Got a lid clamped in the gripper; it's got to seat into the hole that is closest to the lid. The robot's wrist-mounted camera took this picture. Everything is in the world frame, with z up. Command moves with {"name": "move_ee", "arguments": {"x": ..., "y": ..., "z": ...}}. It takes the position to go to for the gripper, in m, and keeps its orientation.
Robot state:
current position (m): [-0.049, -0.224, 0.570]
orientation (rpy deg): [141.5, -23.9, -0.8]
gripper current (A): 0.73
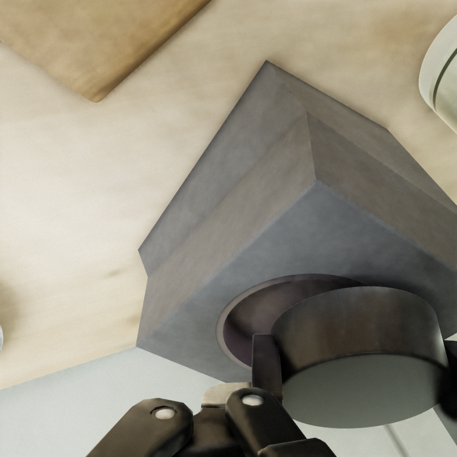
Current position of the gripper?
[-0.049, -0.224, 0.570]
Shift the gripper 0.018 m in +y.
{"name": "move_ee", "arguments": {"x": -0.049, "y": -0.206, "z": 0.570}}
